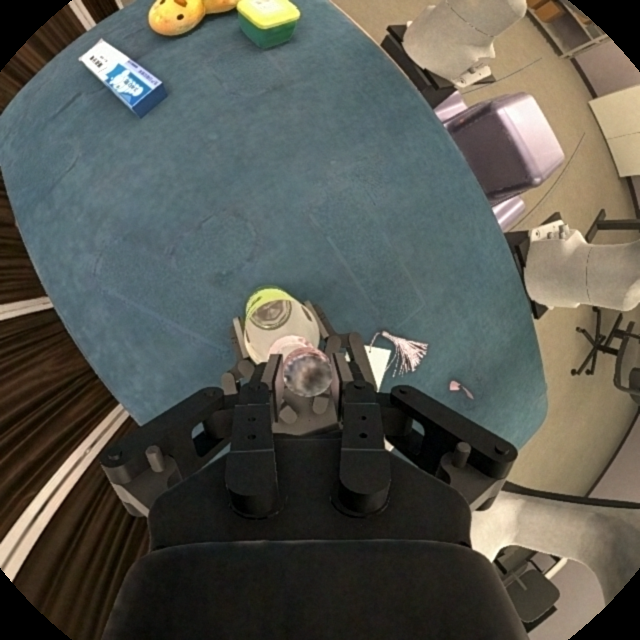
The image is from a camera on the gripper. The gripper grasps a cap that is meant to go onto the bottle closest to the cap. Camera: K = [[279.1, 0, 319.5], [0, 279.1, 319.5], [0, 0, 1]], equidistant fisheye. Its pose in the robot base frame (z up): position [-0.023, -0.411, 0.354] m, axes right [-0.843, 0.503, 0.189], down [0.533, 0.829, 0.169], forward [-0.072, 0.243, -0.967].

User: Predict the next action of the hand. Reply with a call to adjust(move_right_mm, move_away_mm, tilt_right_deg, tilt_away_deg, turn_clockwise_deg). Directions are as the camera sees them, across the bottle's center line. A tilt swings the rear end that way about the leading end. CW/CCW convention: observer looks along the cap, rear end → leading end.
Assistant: adjust(-5.9, -2.2, 10, -3, 0)

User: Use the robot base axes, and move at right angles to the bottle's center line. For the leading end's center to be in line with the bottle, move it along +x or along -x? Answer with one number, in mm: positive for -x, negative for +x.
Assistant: -5.3

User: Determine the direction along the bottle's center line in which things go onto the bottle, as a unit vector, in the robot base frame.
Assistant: [0.00, 0.00, -1.00]

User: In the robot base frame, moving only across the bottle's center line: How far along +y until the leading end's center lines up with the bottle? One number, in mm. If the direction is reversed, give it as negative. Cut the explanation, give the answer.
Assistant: -3.5

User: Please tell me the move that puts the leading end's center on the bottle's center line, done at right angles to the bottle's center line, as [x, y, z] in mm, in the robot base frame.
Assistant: [5.3, -3.5, 0.0]

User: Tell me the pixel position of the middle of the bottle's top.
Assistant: (293, 362)

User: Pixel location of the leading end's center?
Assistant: (307, 369)

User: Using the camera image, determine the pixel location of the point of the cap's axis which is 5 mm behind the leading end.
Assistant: (307, 373)

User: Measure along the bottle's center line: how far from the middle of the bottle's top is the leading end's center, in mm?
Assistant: 12.7 mm

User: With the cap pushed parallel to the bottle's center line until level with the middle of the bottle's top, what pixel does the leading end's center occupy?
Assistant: (304, 362)
